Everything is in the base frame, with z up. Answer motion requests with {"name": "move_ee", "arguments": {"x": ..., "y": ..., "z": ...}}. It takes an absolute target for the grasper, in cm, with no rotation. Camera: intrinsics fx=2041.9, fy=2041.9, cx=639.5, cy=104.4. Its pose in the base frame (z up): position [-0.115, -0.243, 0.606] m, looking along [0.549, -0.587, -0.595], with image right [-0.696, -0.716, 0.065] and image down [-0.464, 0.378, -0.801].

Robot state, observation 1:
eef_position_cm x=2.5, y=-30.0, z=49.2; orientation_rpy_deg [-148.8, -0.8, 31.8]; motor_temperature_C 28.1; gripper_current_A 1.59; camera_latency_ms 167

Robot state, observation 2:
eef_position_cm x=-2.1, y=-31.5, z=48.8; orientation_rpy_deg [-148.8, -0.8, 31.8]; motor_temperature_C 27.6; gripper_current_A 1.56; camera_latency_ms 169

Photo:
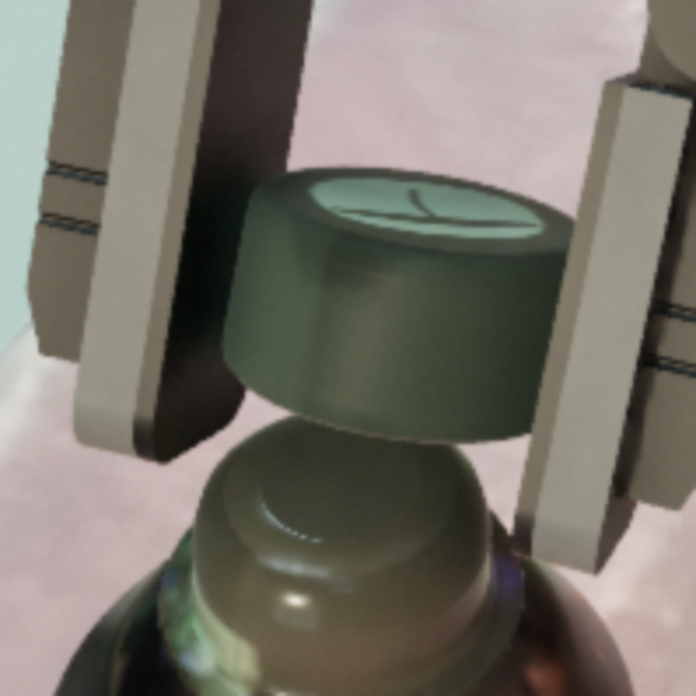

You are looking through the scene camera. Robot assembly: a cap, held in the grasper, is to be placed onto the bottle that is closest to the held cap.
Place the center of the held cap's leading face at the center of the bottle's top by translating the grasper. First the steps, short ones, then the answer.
Now at x=-2.1, y=-31.5, z=48.8
Move by x=0.5, y=0.2, z=-1.3
x: -2.1 + 0.5 = -1.6
y: -31.5 + 0.2 = -31.3
z: 48.8 - 1.3 = 47.5
So: {"name": "move_ee", "arguments": {"x": -1.6, "y": -31.3, "z": 47.5}}

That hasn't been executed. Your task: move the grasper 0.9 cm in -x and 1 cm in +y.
{"name": "move_ee", "arguments": {"x": -3.0, "y": -30.5, "z": 48.8}}

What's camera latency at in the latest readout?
169 ms
